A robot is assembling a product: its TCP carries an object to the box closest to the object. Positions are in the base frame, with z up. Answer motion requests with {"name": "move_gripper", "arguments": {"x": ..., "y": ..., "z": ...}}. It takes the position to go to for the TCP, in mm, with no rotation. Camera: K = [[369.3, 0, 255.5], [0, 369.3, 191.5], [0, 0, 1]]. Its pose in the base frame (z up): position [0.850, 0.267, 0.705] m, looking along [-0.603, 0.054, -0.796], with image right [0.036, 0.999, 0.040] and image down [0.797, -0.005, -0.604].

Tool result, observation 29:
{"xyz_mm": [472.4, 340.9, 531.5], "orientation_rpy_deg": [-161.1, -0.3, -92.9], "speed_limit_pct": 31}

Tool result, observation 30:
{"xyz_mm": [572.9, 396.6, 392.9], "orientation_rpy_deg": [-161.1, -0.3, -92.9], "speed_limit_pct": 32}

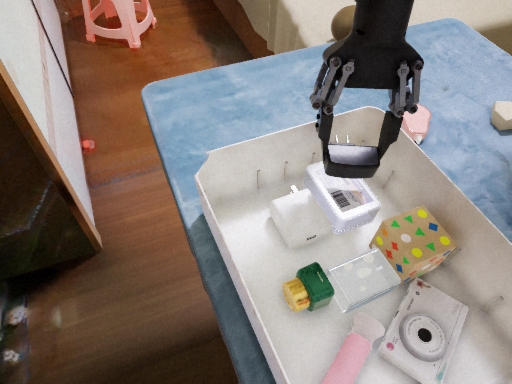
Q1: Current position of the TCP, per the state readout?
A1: [572.9, 396.6, 392.9]
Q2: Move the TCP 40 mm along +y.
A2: {"name": "move_gripper", "arguments": {"x": 572.9, "y": 436.6, "z": 392.9}}
